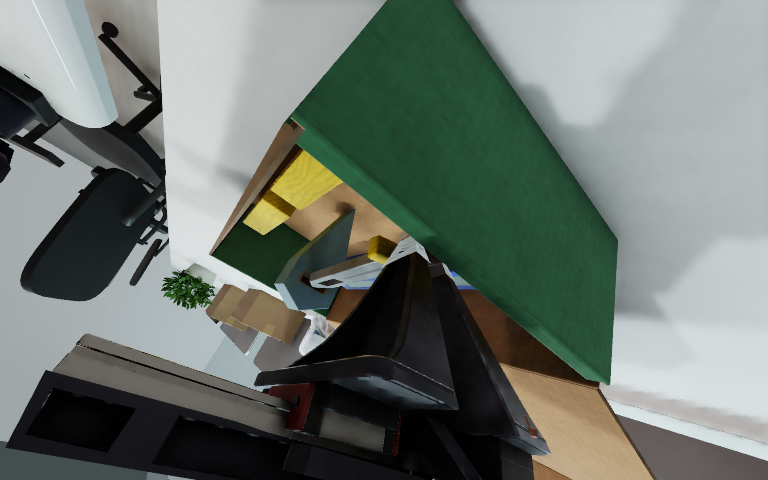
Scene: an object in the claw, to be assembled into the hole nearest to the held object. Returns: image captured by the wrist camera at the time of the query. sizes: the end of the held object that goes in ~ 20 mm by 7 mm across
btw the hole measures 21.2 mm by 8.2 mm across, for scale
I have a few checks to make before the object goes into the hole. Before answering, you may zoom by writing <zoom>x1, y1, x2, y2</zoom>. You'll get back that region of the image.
<zoom>290, 220, 390, 320</zoom>
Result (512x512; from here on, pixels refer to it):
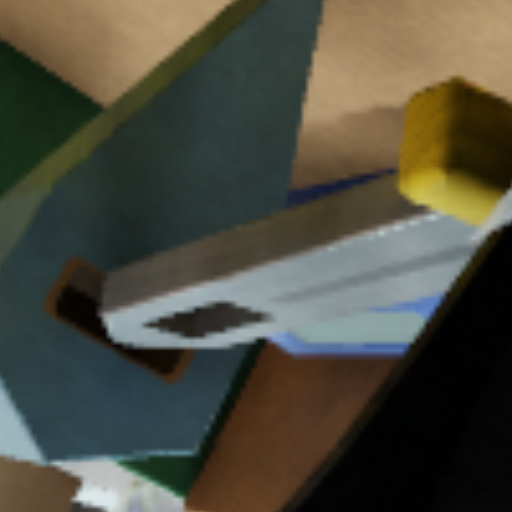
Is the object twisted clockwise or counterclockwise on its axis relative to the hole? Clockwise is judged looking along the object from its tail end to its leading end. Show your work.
Across its leading end, its midline runs from (121, 343) to (130, 298)
Matched to the hole, that would run from (116, 341) to (135, 300)
So it's rolled about 15° counterclockwise
Final answer: counterclockwise
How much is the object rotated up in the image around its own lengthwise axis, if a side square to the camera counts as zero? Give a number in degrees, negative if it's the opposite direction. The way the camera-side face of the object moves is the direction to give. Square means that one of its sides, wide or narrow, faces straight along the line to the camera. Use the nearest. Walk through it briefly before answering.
Across its leading end, its midline runs from (121, 343) to (130, 298)
Square to the camera, that would run from (132, 343) to (120, 298)
So it's rolled about 29° up in the image
Final answer: 29
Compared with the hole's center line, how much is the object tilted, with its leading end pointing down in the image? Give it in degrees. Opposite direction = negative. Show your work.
Leading end at (126, 321)
50 mm back along its center line: (326, 262)
If it were straight, that would be at (272, 315)
The difference has a component of 52.1 px up in the image
At about 8.19 px/mm, that's 52.1 / 8.19 = 6.4 mm
Its tail end leans asin(6.4 / 50) = 7° that way, so its leading end points down in the image
Final answer: 7
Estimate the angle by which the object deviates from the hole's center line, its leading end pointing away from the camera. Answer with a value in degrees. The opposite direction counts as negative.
-9
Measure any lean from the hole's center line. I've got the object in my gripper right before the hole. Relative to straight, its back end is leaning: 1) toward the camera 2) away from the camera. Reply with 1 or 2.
2
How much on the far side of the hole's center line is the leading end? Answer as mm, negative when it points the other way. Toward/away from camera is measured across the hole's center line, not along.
-0.5
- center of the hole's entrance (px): (124, 321)
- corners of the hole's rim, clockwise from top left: (79, 262), (194, 331), (169, 379), (50, 311)
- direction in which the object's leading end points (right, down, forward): [-0.67, 0.25, 0.69]
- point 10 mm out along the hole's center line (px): (149, 320)
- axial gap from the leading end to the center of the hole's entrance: 1.8 mm
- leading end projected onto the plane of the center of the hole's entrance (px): (121, 321)
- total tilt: 12°
